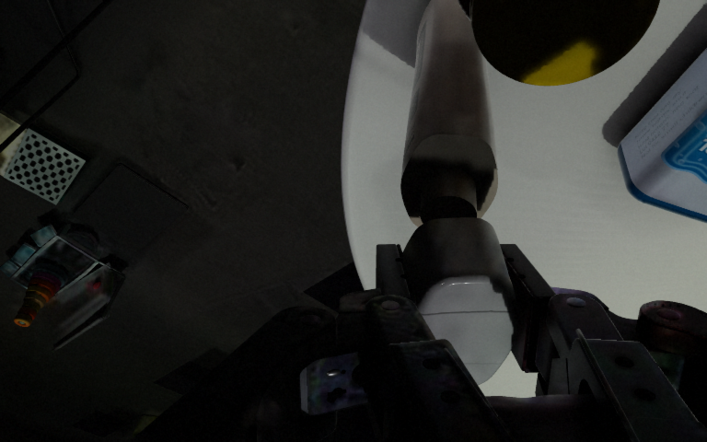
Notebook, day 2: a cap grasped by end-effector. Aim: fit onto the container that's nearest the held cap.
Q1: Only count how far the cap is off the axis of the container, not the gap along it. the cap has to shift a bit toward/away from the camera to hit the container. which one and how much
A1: toward, 3 mm
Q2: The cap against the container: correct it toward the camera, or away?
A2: toward the camera
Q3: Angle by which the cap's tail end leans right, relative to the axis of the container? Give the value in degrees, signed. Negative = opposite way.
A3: +10
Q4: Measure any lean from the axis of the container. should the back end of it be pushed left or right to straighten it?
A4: left
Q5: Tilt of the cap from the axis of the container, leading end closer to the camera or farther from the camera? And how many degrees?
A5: Farther, 9°
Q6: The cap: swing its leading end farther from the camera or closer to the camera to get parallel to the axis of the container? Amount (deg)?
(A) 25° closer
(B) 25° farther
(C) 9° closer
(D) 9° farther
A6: C
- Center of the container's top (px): (448, 215)
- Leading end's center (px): (448, 277)
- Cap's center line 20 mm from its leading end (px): (461, 330)
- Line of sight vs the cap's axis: 46°
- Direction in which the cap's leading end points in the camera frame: [-0.03, -0.62, 0.78]
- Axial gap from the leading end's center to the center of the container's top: 22 mm
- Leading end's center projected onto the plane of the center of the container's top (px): (449, 221)
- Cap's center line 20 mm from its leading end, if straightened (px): (447, 337)
